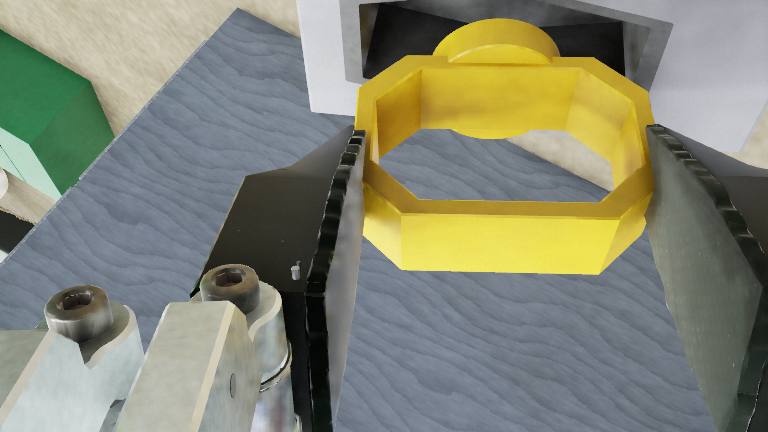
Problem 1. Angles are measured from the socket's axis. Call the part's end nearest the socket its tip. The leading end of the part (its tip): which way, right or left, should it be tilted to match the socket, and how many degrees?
Right, 5.8°
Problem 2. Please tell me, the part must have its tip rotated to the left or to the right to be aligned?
To the right.
